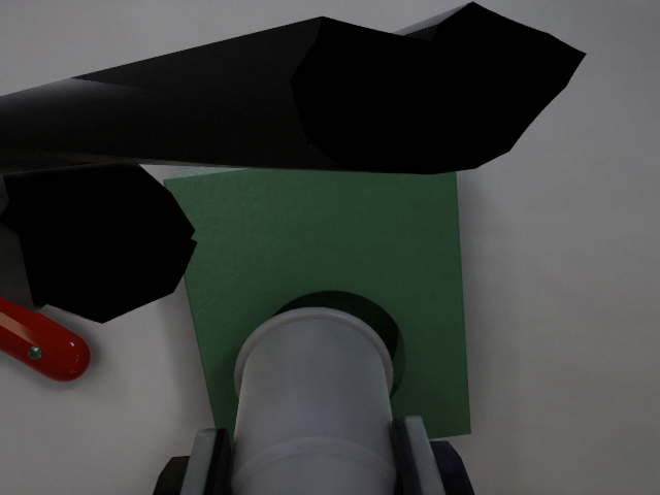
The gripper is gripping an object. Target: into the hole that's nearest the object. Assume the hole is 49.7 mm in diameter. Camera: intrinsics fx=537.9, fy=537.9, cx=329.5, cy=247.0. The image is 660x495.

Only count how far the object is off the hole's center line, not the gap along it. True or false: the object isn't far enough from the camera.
True

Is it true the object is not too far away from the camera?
Yes

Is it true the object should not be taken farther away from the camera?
No

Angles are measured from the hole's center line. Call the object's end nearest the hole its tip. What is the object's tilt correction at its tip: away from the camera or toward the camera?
The tip needs 5° away from the camera.

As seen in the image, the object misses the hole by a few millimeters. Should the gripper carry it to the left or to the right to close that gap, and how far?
To the right, 5 mm

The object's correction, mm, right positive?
5 mm
